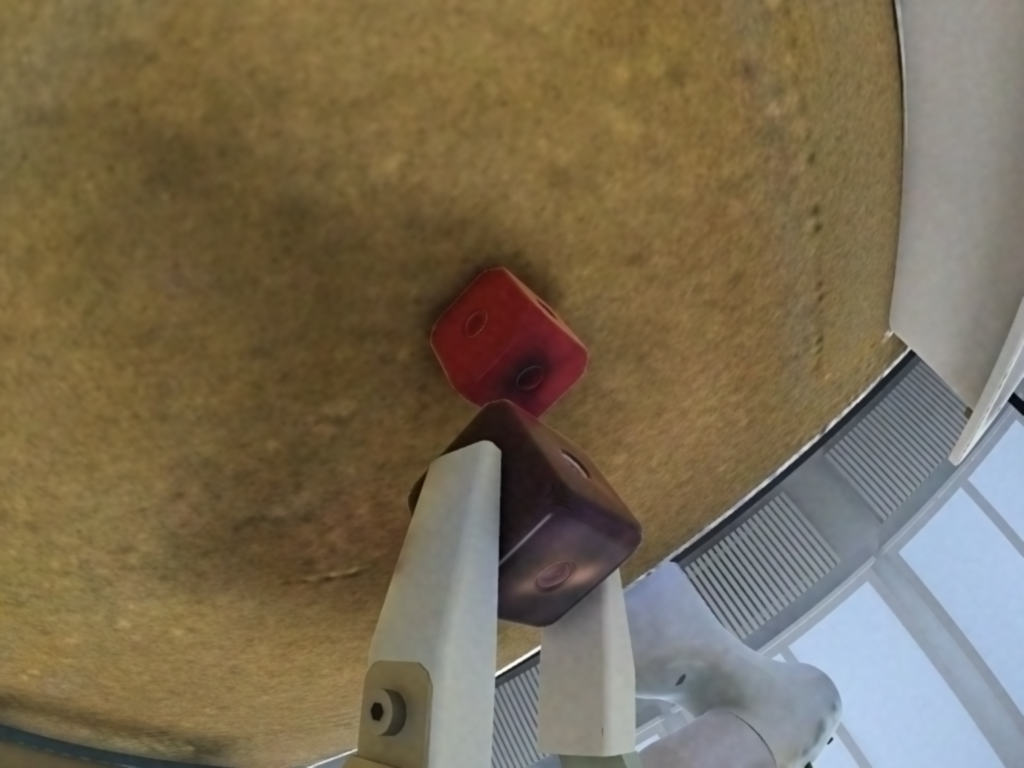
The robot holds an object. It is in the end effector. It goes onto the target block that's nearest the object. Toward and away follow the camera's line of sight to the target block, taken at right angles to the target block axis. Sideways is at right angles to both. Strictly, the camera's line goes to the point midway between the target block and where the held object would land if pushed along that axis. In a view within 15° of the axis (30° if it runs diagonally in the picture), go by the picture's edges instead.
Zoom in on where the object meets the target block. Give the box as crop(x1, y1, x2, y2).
crop(220, 190, 640, 610)
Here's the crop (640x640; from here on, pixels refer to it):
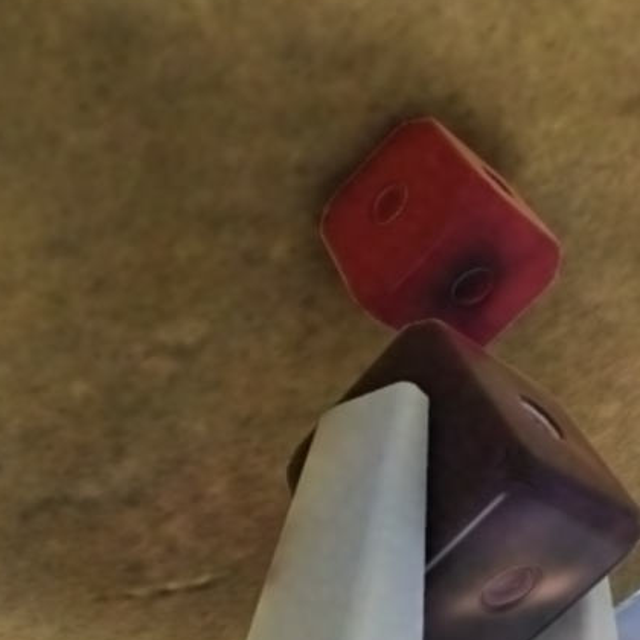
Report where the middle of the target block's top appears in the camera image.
[475, 288]
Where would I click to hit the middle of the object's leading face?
[419, 425]
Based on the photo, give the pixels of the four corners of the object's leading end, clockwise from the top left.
[416, 303], [550, 390], [421, 521], [275, 462]
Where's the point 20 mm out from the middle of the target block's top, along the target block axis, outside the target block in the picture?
[523, 359]
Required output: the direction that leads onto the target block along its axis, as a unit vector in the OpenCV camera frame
[-0.40, -0.61, 0.68]
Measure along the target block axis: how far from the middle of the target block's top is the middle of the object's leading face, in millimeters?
24 mm
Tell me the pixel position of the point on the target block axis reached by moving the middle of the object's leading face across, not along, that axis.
[533, 373]
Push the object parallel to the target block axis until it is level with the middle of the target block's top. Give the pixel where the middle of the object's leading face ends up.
[371, 334]
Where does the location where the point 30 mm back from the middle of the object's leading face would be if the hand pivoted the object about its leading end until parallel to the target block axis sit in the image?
[498, 572]
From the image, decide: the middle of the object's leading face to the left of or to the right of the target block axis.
Left
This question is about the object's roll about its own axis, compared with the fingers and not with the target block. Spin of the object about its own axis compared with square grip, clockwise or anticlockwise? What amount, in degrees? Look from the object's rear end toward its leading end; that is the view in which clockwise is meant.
Anticlockwise, 1°
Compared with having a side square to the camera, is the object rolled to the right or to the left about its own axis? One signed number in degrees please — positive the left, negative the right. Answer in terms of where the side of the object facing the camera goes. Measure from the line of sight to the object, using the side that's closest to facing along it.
+25
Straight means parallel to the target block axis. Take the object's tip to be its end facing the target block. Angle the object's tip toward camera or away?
toward
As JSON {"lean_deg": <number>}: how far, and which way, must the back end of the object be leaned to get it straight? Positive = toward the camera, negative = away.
{"lean_deg": -8}
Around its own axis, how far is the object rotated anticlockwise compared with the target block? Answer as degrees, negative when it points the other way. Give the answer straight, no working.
+1
